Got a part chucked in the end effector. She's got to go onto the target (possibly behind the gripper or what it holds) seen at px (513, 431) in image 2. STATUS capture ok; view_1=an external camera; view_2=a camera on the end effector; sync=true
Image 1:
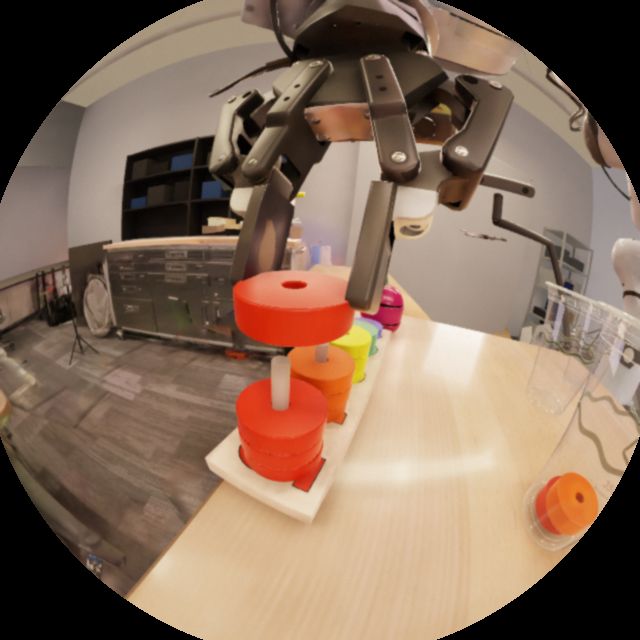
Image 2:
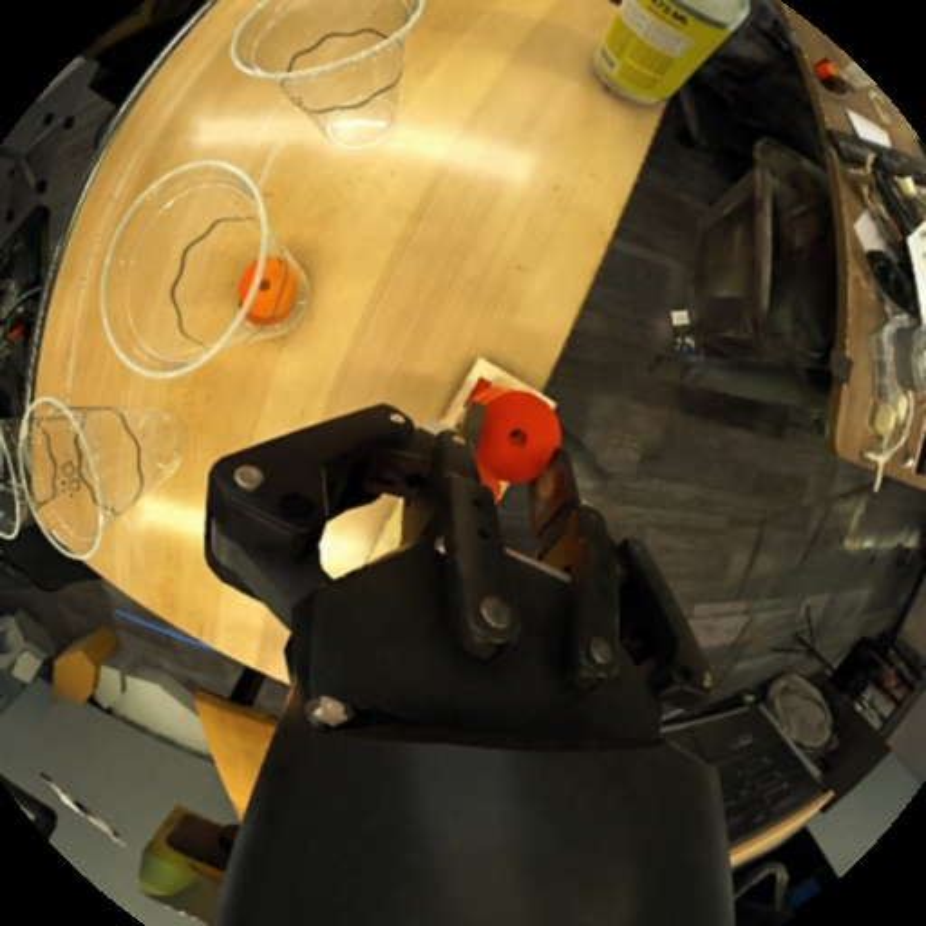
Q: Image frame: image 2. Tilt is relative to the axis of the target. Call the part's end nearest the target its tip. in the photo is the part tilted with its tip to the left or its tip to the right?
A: left

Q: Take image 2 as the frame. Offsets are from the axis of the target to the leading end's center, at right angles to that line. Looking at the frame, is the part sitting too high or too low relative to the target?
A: Too high

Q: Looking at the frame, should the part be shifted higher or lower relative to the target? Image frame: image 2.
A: Lower

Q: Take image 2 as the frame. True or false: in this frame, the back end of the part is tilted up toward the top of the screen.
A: True

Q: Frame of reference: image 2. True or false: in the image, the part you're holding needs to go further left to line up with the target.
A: False
